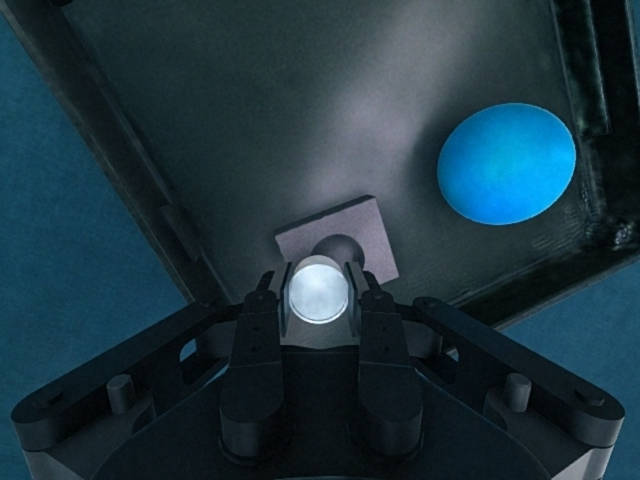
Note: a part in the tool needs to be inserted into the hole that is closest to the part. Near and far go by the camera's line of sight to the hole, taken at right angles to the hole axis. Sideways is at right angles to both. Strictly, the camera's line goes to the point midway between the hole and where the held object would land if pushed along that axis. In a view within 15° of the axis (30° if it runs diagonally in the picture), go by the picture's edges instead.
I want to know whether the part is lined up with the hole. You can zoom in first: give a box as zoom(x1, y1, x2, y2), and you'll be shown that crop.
zoom(210, 180, 380, 350)
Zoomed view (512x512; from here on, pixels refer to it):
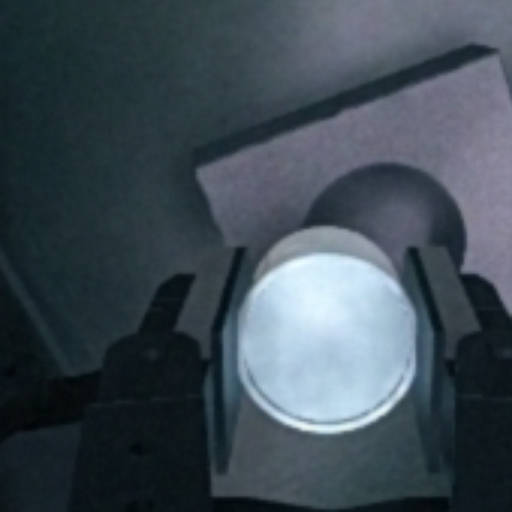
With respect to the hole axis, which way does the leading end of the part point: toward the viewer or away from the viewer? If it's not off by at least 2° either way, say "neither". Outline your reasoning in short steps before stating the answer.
Leading end at (325,298)
20 mm back along its center line: (326,336)
If it were straight, that would be at (344,341)
The difference has a component of 12.7 px toward the viewer
At about 5.67 px/mm, that's 12.7 / 5.67 = 2.2 mm
Its rear end leans asin(2.2 / 20) = 6° that way, so its leading end points away from the viewer
Answer: away
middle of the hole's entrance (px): (383,247)
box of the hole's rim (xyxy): [298, 163, 465, 328]
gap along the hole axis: 14.0 mm
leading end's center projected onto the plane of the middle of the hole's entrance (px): (314,274)
